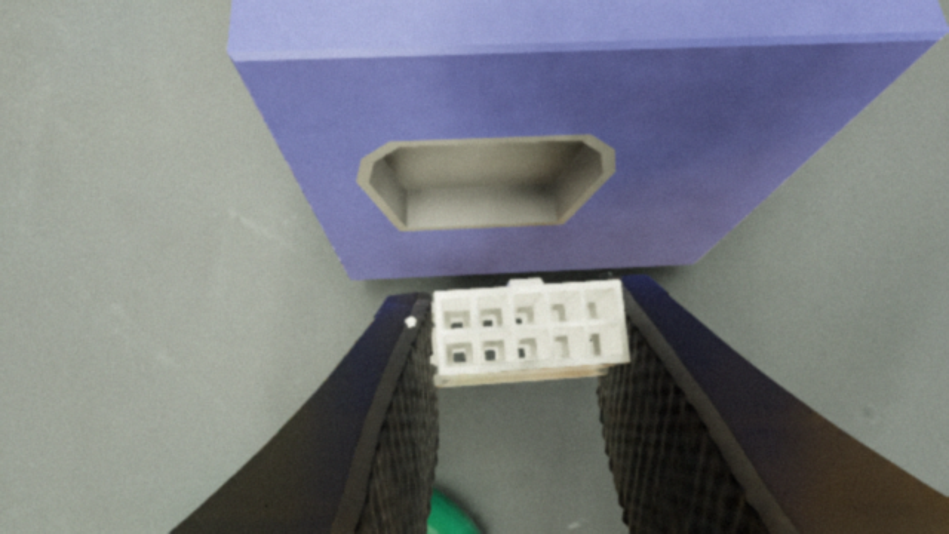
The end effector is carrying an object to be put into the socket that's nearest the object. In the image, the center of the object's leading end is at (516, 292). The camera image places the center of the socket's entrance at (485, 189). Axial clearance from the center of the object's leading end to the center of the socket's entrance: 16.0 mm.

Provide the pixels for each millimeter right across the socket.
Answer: 6.8
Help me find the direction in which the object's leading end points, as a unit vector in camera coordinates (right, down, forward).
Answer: [-0.07, -0.98, 0.21]
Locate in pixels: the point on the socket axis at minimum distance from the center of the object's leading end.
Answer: (493, 294)
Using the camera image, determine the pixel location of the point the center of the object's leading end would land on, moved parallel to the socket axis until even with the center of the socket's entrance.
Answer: (507, 187)
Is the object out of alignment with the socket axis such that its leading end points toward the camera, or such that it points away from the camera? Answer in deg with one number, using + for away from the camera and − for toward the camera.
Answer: -7
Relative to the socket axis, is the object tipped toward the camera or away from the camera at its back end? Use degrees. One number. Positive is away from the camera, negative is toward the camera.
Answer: 7
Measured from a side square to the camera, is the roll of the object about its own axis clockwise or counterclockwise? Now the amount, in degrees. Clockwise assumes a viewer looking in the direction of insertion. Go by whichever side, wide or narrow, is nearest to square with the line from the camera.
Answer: clockwise, 7°
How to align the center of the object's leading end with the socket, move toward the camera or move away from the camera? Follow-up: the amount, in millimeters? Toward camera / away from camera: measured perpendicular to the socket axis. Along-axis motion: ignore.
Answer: 0.0 mm
